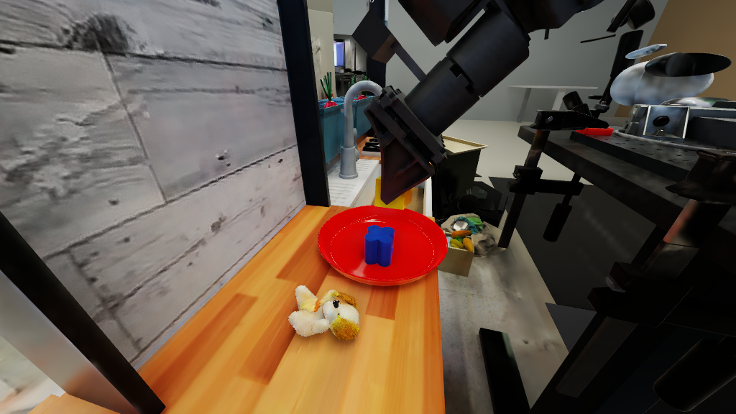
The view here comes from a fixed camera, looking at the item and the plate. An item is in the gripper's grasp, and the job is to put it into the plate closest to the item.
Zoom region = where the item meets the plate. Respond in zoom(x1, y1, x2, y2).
zoom(260, 120, 550, 410)
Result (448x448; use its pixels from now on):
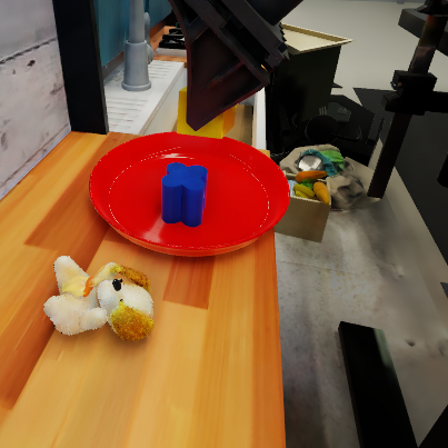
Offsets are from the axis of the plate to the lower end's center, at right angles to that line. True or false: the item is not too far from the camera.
False
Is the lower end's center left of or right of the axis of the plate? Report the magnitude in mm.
13.6 mm right
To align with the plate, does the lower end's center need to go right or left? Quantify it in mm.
13.6 mm left
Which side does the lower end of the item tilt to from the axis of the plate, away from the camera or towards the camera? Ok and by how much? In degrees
1° away
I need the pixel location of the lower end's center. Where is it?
(205, 129)
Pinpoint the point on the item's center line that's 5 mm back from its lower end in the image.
(206, 124)
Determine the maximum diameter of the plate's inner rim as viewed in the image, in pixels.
196
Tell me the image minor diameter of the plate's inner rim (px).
113
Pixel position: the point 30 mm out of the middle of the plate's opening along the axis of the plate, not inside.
(189, 148)
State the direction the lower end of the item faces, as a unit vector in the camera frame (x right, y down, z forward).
[-0.02, 0.88, 0.48]
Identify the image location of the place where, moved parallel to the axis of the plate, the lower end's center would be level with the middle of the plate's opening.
(203, 171)
